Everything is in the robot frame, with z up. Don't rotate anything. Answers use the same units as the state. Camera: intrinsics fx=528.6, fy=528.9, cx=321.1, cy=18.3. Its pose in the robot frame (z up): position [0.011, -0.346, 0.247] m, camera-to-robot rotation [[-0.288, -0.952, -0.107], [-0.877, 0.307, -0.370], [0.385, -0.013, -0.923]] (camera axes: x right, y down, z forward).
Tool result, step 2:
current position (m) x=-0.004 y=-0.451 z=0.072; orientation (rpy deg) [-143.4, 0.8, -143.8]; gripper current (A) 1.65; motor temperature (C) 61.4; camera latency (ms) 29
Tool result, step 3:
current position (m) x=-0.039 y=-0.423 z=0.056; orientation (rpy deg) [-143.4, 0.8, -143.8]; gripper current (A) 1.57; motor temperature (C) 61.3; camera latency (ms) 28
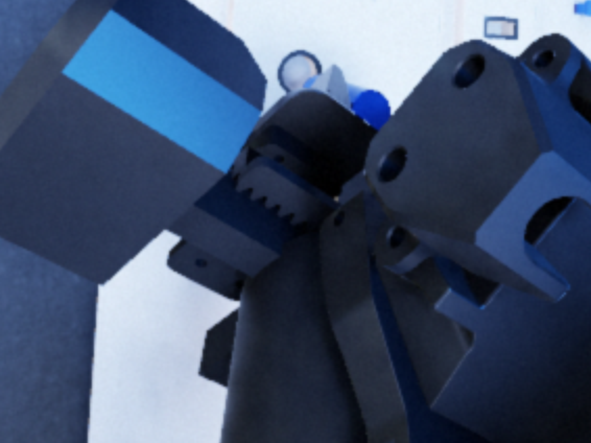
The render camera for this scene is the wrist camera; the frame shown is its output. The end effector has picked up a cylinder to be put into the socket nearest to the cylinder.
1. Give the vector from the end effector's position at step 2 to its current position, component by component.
x=-0.035 y=0.028 z=-0.016

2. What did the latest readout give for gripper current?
1.57 A

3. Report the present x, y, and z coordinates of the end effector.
x=-0.039 y=-0.423 z=0.056

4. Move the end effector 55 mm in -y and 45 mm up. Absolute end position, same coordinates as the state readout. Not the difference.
x=-0.039 y=-0.478 z=0.101

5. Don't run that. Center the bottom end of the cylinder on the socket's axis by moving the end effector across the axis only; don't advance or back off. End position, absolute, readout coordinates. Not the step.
x=-0.032 y=-0.424 z=0.056
